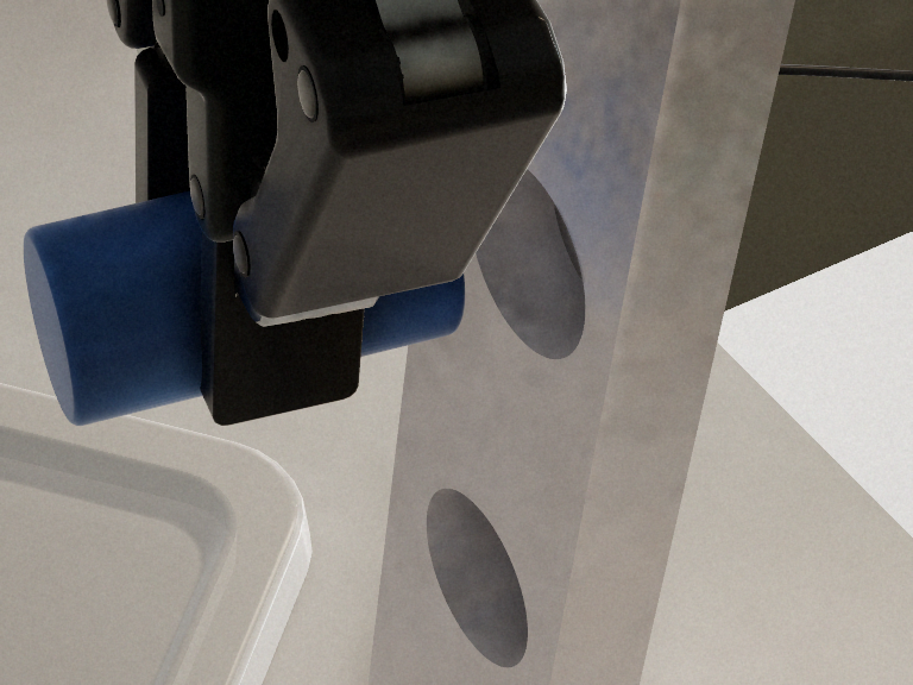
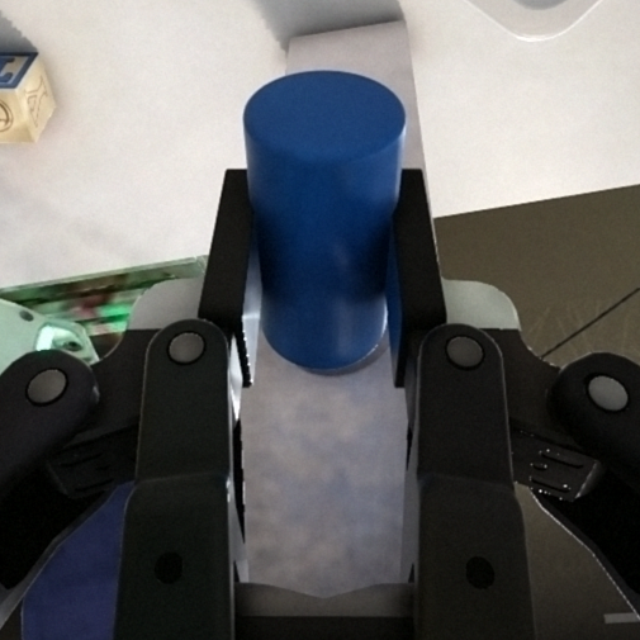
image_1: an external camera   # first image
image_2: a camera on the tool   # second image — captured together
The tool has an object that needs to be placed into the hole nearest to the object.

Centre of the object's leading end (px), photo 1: (433, 237)
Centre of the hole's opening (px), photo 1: (525, 257)
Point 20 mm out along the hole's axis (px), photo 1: (411, 299)
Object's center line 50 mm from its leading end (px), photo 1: (100, 316)
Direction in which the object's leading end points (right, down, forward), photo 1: [0.94, -0.23, 0.26]
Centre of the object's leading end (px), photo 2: (323, 318)
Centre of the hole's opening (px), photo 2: (336, 320)
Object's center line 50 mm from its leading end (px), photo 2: (324, 142)
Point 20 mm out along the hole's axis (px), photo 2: (322, 271)
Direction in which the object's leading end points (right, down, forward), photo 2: [0.01, 0.79, 0.61]
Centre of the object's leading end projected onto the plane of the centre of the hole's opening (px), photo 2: (336, 359)
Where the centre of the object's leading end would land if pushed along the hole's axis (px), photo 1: (533, 201)

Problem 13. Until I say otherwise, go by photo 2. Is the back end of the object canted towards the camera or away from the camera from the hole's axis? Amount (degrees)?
0 deg

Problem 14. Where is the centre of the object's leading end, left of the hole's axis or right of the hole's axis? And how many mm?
Left, 3.0 mm

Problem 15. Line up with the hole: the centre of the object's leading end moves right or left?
Right

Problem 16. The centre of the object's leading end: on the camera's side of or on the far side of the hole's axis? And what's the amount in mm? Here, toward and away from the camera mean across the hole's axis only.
Camera's side, 11.3 mm

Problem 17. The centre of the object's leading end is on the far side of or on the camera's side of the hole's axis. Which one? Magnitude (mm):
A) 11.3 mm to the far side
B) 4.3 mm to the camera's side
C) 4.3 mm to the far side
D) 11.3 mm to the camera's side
D

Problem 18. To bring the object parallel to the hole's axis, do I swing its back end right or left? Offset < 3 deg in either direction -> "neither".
Left

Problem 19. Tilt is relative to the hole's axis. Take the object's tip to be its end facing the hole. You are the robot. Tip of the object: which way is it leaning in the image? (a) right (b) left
b
